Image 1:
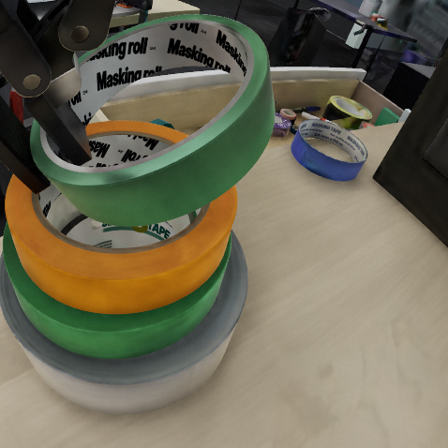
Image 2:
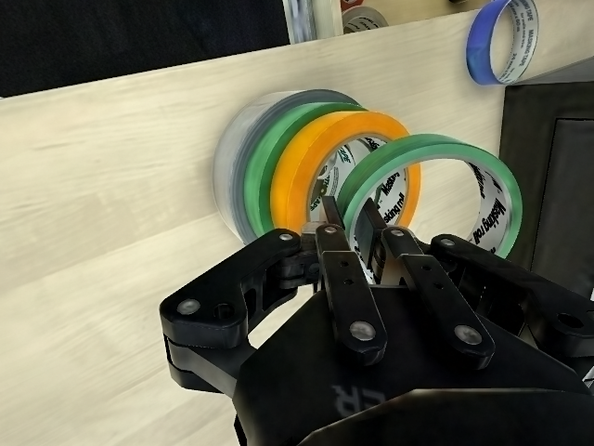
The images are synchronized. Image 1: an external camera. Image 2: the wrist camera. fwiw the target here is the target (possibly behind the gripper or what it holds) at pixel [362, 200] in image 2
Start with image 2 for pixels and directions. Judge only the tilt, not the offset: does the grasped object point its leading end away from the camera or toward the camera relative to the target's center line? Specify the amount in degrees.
Away, 24.0 deg
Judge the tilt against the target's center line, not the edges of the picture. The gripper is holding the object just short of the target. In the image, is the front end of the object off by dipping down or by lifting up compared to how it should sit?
up
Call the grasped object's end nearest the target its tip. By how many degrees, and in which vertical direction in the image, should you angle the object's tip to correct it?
14.7° down
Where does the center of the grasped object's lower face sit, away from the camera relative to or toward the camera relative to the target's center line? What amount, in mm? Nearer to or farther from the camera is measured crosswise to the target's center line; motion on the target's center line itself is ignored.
Away, 14.1 mm
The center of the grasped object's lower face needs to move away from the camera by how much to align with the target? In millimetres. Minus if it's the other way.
-14.1
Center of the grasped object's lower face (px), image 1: [160, 126]
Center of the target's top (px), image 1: [121, 181]
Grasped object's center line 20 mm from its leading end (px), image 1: [143, 89]
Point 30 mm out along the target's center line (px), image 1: [124, 122]
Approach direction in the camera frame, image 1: [-0.31, 0.60, 0.74]
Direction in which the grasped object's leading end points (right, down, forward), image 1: [0.07, 0.37, 0.93]
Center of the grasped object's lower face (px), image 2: [412, 214]
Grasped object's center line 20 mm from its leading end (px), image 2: [425, 229]
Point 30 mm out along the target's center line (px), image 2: [397, 214]
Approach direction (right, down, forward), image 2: [-0.48, -0.31, 0.82]
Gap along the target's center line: 28.3 mm
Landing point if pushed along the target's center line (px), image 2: [378, 201]
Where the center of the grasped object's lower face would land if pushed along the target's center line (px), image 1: [153, 180]
